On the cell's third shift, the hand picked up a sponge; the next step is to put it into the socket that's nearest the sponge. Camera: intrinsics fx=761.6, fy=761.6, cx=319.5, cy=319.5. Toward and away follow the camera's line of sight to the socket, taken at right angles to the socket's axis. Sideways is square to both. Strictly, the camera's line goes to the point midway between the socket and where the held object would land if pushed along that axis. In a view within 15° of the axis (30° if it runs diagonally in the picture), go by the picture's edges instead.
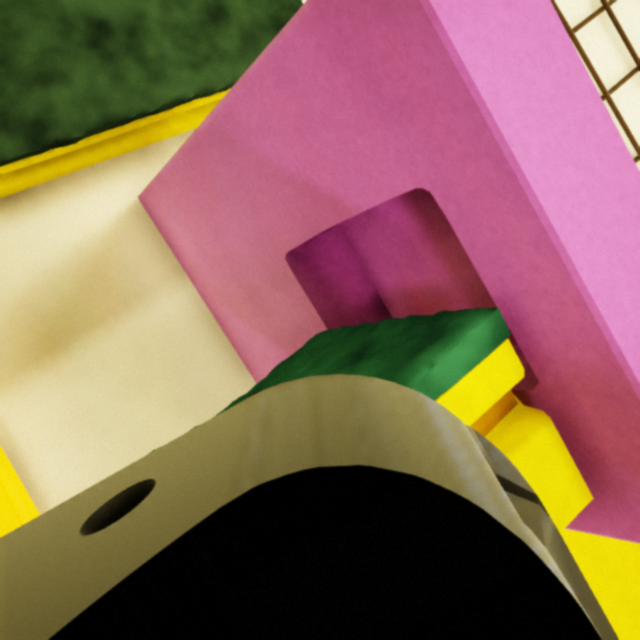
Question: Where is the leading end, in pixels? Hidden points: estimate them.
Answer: (444, 394)
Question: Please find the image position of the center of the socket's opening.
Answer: (390, 309)
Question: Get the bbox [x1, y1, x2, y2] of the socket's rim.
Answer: [279, 181, 544, 394]
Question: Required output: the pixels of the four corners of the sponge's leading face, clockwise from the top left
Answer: (327, 323), (499, 300), (603, 492), (407, 458)
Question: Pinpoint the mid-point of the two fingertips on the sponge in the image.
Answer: (311, 565)
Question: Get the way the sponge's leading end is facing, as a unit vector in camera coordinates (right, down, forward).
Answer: [0.74, -0.53, 0.41]
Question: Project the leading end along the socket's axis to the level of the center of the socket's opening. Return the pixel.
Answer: (452, 388)
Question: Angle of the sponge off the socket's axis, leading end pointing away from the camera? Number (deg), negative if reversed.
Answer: 0
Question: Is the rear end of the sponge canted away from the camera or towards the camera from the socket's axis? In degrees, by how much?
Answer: 0°
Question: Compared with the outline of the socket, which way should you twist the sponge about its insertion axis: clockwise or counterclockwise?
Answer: Twist it counterclockwise.
